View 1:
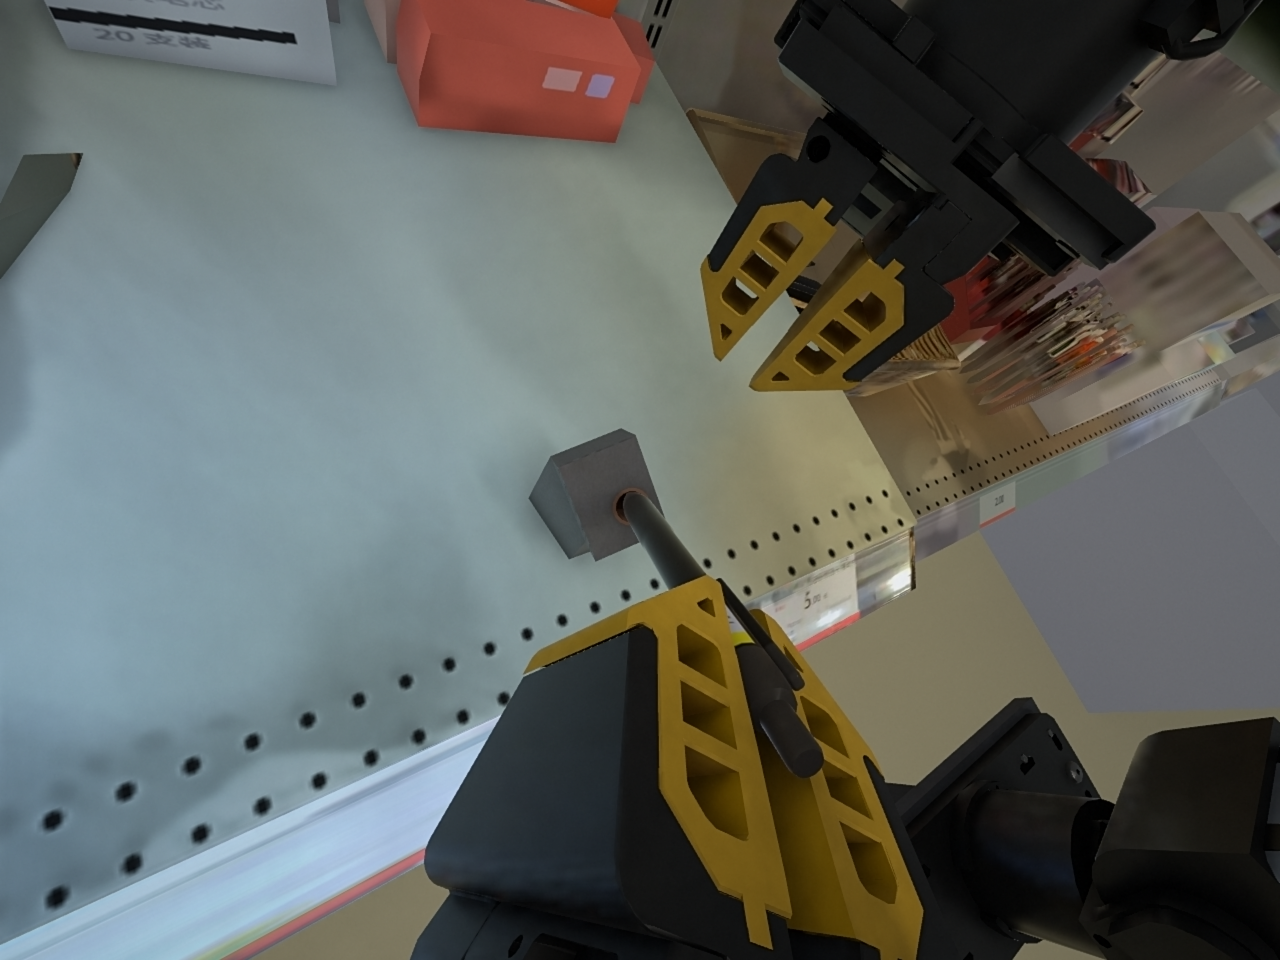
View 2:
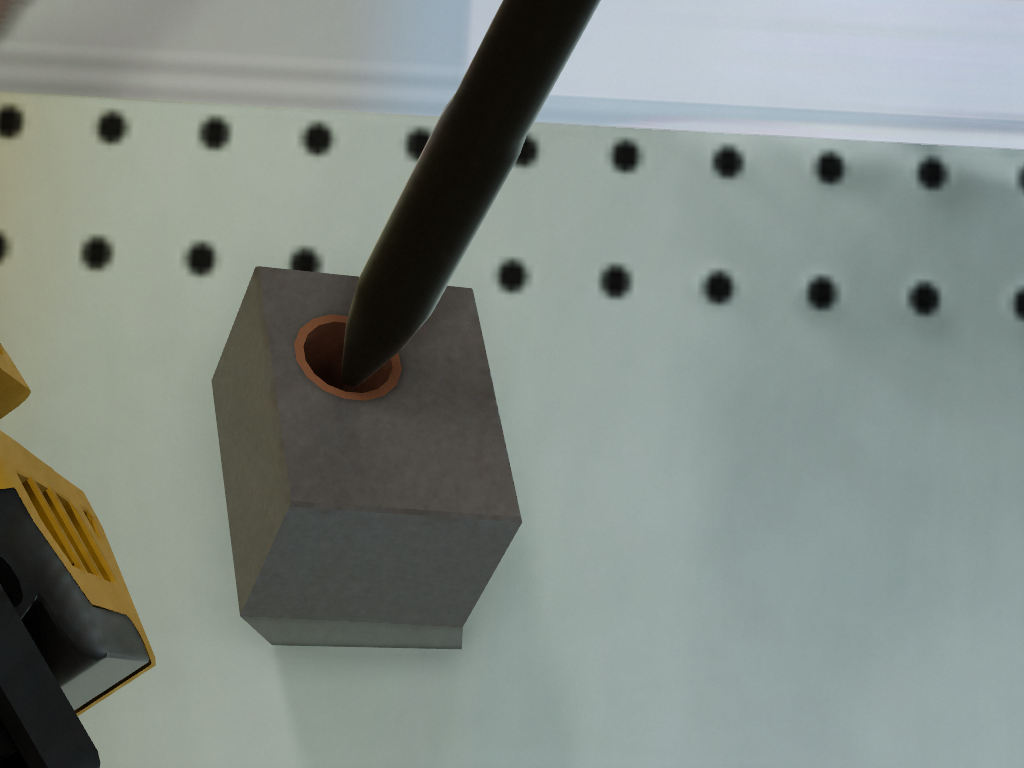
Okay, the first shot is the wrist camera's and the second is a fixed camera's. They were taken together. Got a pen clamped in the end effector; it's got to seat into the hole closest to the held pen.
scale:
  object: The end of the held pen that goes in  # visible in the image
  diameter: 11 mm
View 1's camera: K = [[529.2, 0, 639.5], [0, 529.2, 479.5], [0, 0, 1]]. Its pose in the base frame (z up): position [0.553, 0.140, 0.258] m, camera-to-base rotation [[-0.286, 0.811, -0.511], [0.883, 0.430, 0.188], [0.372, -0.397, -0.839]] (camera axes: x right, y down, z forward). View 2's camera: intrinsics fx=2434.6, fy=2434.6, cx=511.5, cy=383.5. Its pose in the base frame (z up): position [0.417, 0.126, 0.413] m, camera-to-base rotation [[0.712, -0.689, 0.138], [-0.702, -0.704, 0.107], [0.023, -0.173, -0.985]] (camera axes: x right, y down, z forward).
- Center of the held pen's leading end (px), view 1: [629, 495]
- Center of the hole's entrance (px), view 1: [631, 506]
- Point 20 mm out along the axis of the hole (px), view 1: [644, 519]
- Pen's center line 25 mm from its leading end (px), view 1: [642, 514]
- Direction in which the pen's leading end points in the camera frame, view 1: [-0.21, -0.25, 0.95]
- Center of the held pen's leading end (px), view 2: [351, 378]
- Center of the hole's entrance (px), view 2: [348, 357]
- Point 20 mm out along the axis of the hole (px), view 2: [389, 264]
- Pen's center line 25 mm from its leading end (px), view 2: [413, 258]
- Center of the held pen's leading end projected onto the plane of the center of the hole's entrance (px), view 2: [348, 383]
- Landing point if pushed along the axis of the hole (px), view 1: [628, 495]
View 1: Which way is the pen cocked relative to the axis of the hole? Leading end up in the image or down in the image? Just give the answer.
Up
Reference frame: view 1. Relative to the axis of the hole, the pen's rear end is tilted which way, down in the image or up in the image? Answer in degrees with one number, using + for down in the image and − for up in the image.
3
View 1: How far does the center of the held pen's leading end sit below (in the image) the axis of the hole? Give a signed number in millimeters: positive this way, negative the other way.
-4.9
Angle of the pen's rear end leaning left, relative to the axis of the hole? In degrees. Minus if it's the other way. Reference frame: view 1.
3
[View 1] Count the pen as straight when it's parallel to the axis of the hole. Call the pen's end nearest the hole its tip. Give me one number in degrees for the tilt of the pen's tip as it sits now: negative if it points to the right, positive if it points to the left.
-3°
